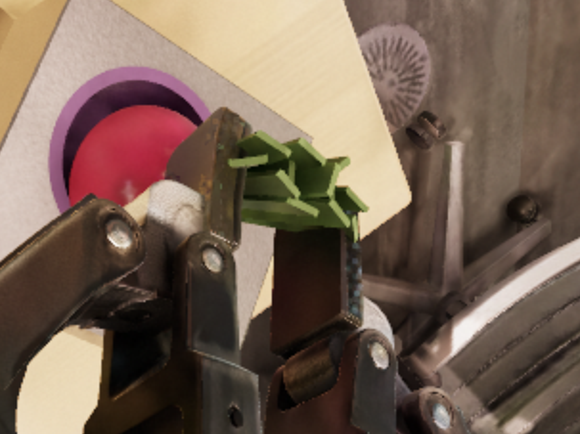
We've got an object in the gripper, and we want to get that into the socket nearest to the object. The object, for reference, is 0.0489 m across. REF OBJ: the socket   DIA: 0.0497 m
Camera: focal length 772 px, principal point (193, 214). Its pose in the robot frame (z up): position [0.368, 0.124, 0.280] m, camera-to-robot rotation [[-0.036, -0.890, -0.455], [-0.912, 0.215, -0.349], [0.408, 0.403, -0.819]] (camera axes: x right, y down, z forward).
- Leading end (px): (149, 191)
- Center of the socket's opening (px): (144, 167)
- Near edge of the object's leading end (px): (68, 203)
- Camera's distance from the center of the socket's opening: 22.0 cm
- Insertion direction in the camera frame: [-0.54, 0.03, 0.84]
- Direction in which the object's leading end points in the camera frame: [-0.51, 0.01, 0.86]
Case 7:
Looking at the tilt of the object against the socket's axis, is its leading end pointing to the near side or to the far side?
Far side
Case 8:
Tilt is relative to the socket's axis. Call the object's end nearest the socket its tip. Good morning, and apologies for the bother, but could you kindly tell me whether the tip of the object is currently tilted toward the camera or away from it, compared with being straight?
Away
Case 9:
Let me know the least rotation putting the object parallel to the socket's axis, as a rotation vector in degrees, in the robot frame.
[2, 0, -1]
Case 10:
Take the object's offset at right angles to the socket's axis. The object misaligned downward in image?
Yes
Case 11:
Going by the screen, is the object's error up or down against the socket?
The error is down on the screen.
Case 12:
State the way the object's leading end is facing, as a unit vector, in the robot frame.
[-0.38, 0.17, -0.91]
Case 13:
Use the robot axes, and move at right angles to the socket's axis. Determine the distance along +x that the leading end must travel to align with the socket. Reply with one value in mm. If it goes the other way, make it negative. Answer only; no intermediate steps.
6
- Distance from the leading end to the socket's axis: 7 mm
